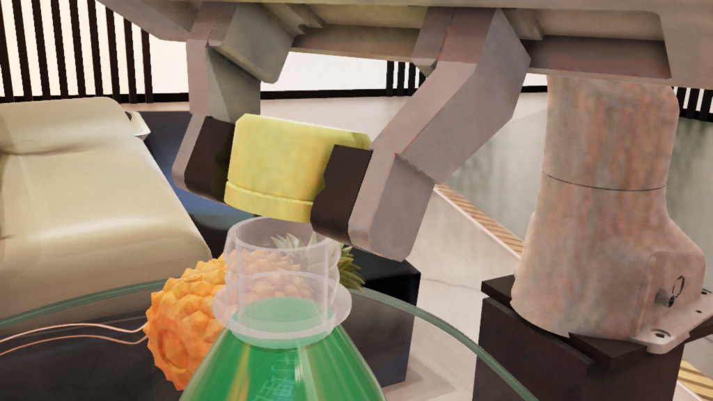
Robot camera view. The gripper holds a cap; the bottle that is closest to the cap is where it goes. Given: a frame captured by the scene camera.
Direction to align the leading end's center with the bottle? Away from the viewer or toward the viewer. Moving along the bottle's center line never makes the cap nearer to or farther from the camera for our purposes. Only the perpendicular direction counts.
away
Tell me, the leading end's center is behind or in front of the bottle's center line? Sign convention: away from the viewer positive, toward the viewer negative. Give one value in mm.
-2
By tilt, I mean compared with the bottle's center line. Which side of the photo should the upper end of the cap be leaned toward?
The left.
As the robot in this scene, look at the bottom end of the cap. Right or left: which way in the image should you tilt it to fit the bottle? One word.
right
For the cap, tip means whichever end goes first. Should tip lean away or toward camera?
away
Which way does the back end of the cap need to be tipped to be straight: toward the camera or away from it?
The back end needs to be tipped toward the camera.
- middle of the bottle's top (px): (282,231)
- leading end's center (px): (293,208)
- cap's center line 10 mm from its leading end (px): (300,165)
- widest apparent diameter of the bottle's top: 111 px
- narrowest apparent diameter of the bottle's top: 38 px
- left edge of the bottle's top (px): (226,231)
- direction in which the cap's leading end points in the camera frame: [-0.16, 0.98, 0.13]
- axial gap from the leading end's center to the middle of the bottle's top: 6 mm
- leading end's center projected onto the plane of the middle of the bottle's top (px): (293,234)
